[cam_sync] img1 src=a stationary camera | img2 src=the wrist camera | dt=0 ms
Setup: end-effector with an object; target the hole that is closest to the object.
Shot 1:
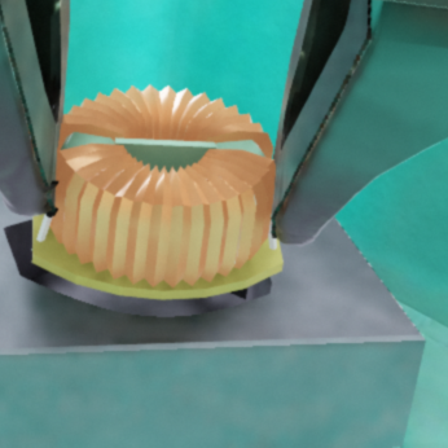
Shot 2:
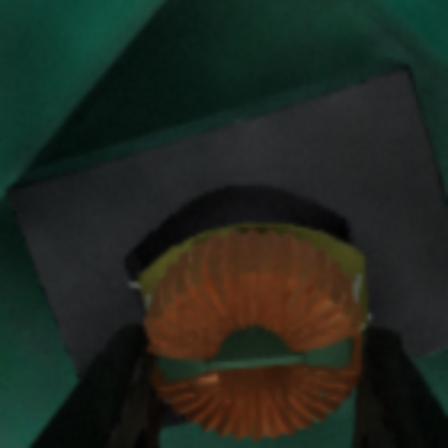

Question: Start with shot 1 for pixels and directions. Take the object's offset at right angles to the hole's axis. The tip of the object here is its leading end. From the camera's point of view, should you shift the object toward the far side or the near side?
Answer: The far side
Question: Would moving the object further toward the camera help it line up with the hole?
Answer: No
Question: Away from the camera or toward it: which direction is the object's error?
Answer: Toward the camera.
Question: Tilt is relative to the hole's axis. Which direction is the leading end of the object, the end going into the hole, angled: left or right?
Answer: right
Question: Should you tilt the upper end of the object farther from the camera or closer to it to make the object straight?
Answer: farther
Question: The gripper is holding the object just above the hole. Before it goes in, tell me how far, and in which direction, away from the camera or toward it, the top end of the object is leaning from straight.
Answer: 9 degrees, toward the camera
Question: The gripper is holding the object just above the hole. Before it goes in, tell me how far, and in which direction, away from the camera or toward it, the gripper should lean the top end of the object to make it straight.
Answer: 9 degrees, away from the camera
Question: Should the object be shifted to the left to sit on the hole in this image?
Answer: Yes
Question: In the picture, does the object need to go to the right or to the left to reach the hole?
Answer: It needs to go to the left.
